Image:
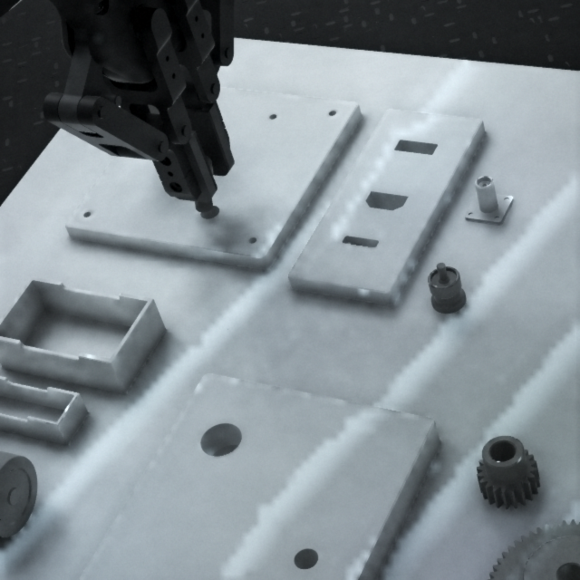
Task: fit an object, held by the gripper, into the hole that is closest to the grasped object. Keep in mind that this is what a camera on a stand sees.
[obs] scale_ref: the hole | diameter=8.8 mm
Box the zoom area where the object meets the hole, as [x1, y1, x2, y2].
[150, 160, 250, 260]
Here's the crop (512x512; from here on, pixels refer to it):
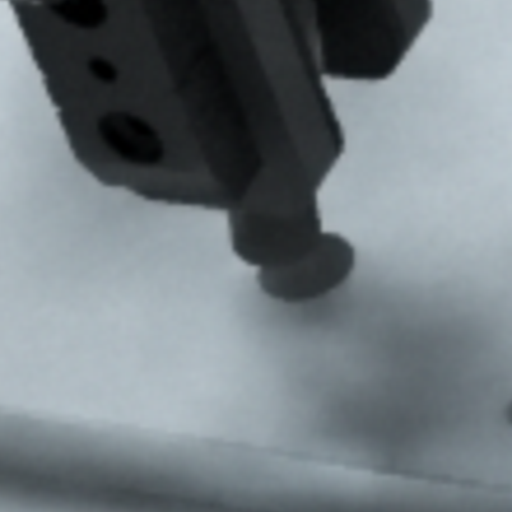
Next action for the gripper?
Swing the object's upper end 7° to the left and 6° away from the viewer, pivoting on its bottom. Shift the object 1.6 mm to the right and 1.1 mm toward the viewer. Then guide it straight in.
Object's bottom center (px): (276, 237)
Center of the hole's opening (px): (306, 265)
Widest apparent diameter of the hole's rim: 98 px
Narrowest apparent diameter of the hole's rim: 62 px
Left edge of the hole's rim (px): (259, 282)
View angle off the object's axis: 45°
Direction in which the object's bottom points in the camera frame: [0.07, 0.66, 0.75]
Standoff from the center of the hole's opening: 3.3 mm
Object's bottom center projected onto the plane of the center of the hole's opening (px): (286, 264)
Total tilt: 10°
